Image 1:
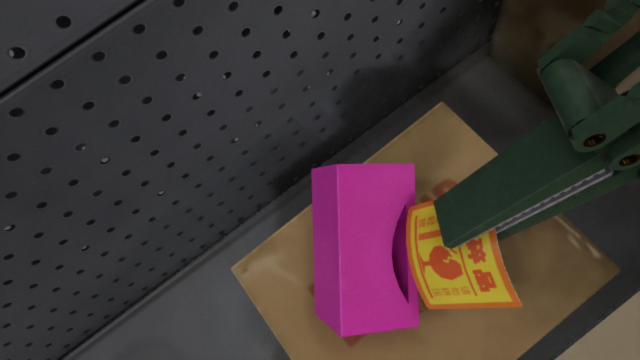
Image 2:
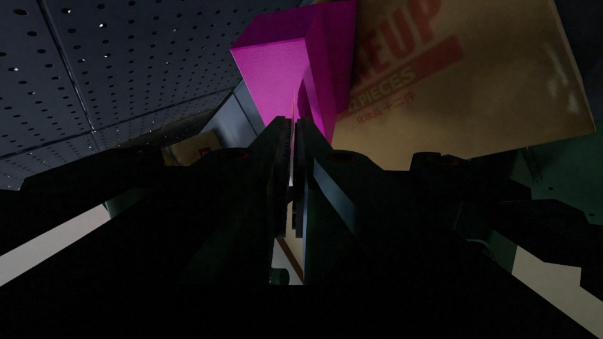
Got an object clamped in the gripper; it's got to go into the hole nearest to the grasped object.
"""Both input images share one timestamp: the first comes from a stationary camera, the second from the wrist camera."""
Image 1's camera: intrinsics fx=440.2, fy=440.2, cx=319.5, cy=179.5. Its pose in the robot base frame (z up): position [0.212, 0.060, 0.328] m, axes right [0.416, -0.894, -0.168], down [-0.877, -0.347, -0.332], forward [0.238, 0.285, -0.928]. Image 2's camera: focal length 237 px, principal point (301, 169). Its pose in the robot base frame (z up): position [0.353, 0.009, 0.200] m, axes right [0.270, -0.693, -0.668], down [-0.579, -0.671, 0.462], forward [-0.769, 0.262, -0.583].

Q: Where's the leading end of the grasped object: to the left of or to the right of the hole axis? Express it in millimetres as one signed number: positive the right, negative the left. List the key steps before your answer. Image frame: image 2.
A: Leading end at (299, 129), hole at (305, 114)
Gap along the axis ≈ 15.7 mm
Pushed straight in, it lands at (304, 113)
Its miss has a component of 0.7 px to the left
Scale that way ≈ 1.46 px/mm
Offset = 0.7 / 1.46 = 0.5 mm
=> -0.5
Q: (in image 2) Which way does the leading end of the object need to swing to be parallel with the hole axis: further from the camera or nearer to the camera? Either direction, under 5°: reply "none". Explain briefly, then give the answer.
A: Leading end at (299, 129)
10 mm back along its center line: (299, 137)
If it were straight, that would be at (296, 140)
The difference has a component of 3.5 px nearer to the camera
At about 1.09 px/mm, that's 3.5 / 1.09 = 3.2 mm
Its back end leans asin(3.2 / 10) = 19° that way, so its leading end points further from the camera
=> Nearer
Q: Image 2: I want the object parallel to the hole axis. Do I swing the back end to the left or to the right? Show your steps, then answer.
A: Leading end at (299, 129)
10 mm back along its center line: (299, 137)
If it were straight, that would be at (296, 140)
The difference has a component of 2.4 px to the right
At about 1.62 px/mm, that's 2.4 / 1.62 = 1.5 mm
Its back end leans asin(1.5 / 10) = 9° that way, so its leading end points to the left
=> Left
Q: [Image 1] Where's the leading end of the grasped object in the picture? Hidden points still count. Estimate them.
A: (413, 257)
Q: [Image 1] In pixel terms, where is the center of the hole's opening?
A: (399, 254)
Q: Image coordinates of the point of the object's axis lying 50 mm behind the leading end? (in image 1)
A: (499, 244)
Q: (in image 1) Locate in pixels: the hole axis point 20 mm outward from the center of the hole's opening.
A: (418, 259)
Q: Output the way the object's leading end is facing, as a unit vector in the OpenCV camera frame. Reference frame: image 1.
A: [-0.54, 0.25, 0.80]
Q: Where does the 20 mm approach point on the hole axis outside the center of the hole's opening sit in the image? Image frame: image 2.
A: (299, 134)
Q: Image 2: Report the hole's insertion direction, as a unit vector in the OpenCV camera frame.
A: [0.22, -0.79, 0.57]
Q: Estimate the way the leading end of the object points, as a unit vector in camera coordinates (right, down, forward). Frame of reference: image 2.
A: [-0.01, -0.61, 0.79]
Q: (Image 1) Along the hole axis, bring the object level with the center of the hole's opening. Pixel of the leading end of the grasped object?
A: (398, 253)
